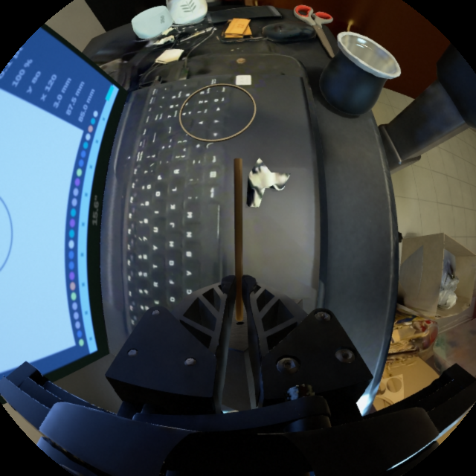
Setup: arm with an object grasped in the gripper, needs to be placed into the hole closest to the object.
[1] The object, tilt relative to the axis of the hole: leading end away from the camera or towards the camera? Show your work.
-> If it were straight, the object would be seen about 69° from end-on
It's seen about 59° from end-on
Its rear end leans 69 - 59 = 10° towards the camera, so its leading end points away from the camera
So: Away

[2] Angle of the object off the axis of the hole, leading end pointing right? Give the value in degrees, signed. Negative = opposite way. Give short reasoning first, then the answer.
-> Leading end at [239, 319]
50 mm back along its center line: [238, 242]
If it were straight, that would be at [230, 242]
The difference has a component of 8.1 px right
At about 1.69 px/mm, that's 8.1 / 1.69 = 4.8 mm
Its rear end leans asin(4.8 / 50) = 6° that way, so its leading end points left
So: -6
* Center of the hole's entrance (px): [240, 323]
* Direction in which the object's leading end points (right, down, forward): [0.01, 0.99, 0.14]
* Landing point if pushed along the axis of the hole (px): [239, 324]
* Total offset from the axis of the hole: 2.0 mm
